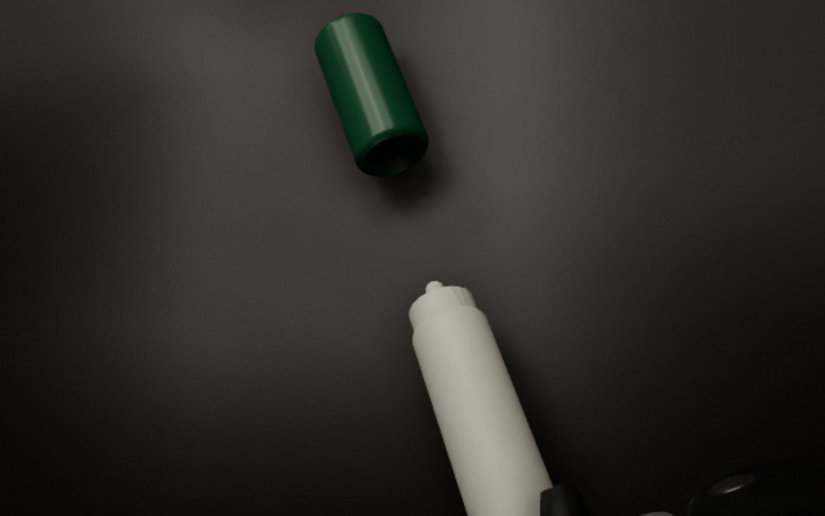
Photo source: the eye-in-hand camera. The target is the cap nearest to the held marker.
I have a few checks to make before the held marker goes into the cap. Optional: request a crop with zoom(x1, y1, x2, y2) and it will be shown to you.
zoom(130, 0, 620, 490)
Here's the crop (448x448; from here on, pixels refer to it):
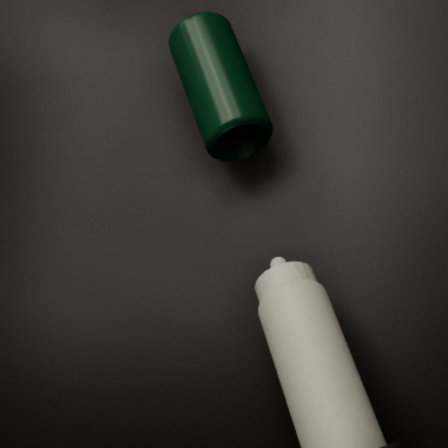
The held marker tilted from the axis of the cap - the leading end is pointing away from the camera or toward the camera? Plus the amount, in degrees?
Away, 12 degrees
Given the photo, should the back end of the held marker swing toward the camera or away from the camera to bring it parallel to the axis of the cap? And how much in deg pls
Away, 12 degrees
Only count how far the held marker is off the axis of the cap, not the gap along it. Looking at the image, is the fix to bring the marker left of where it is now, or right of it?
The fix is to bring it right.
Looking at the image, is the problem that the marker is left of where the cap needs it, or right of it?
It's left of it.
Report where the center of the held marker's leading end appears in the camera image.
(276, 258)
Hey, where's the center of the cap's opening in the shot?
(241, 142)
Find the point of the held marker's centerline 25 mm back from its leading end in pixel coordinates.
(306, 343)
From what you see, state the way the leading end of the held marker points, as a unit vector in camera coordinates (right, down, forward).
[-0.26, -0.76, 0.60]
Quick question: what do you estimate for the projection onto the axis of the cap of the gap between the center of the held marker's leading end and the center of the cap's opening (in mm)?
35.3 mm
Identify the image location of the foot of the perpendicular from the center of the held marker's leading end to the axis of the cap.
(285, 255)
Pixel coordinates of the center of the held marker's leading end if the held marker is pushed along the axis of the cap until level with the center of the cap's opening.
(232, 145)
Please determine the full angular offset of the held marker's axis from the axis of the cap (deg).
12 degrees
